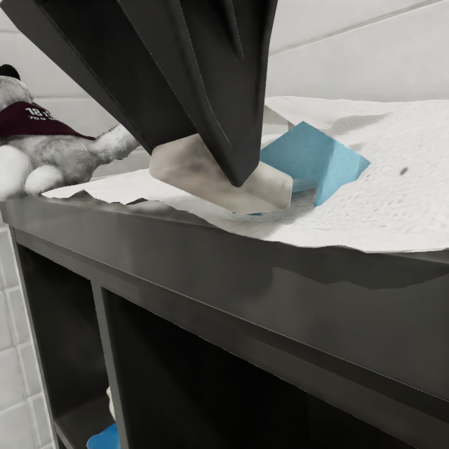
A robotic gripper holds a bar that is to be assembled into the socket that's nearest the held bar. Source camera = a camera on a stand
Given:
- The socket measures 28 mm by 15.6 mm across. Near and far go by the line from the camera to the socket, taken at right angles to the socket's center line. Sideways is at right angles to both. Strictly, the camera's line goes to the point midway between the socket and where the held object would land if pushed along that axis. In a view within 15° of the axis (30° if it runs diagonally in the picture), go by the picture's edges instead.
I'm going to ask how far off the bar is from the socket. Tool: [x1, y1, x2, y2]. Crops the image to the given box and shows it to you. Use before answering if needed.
[140, 100, 380, 340]
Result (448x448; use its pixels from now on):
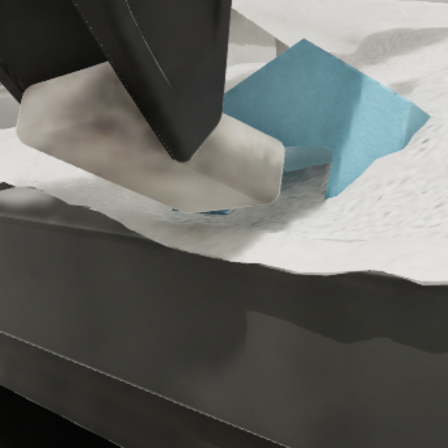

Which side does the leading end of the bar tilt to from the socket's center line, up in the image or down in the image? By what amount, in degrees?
0 degrees

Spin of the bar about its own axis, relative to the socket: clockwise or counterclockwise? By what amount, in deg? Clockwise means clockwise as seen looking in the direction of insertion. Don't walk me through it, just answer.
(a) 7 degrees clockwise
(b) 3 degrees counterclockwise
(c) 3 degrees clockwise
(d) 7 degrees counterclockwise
d

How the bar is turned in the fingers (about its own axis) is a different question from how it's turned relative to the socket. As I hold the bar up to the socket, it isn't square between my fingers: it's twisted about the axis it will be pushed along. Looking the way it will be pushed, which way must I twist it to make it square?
Clockwise

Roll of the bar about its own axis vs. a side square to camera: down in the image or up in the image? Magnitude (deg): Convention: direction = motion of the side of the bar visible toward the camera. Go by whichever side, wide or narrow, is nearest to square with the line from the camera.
25 degrees up

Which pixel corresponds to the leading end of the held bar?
[237, 180]

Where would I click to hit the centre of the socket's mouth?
[273, 181]

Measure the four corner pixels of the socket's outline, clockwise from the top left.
[230, 147], [335, 145], [320, 218], [217, 213]

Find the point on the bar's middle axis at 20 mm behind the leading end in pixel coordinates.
[172, 150]

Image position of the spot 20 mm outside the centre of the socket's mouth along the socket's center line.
[214, 152]

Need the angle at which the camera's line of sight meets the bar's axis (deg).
42

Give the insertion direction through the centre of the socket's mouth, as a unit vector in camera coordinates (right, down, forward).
[0.68, 0.24, 0.69]

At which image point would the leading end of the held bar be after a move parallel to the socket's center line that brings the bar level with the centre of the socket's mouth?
[270, 196]

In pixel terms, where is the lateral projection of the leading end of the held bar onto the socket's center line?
[240, 165]
